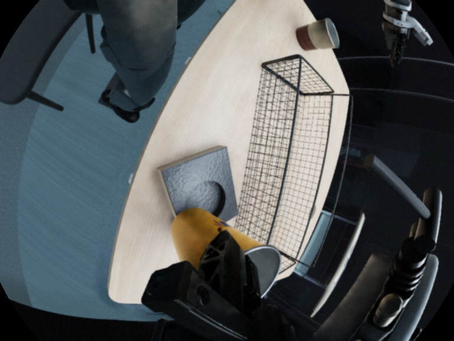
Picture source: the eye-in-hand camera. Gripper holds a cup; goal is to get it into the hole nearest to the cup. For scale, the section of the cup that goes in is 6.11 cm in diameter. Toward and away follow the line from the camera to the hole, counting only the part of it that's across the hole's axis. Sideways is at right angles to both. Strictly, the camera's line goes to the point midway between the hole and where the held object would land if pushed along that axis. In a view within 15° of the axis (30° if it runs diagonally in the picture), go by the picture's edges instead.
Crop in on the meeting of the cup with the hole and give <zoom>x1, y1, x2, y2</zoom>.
<zoom>90, 130, 260, 300</zoom>
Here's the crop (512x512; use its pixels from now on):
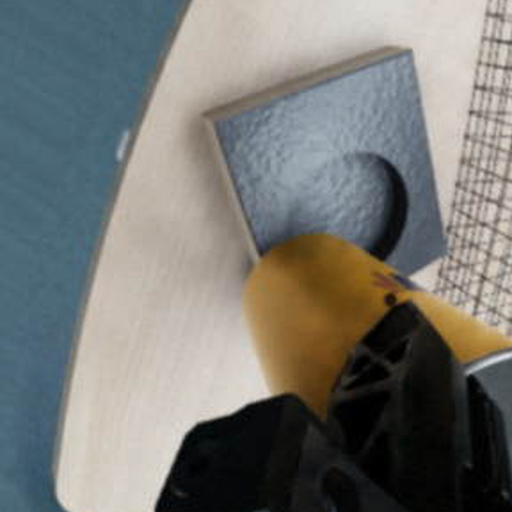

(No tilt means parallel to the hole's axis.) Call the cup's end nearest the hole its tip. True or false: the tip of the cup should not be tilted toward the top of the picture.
True

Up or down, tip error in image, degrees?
Up 3°

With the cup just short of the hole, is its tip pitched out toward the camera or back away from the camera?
Back away from the camera

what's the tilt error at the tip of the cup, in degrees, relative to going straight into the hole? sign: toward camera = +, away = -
-4°
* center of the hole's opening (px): (350, 220)
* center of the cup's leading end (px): (306, 294)
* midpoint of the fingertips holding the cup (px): (416, 325)
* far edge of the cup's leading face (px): (347, 325)
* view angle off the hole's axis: 38 degrees
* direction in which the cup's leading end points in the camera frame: [-0.53, -0.20, 0.82]
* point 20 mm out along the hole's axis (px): (375, 238)
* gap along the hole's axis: 4 mm
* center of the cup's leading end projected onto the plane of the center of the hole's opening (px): (302, 290)
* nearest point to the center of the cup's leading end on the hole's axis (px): (354, 224)
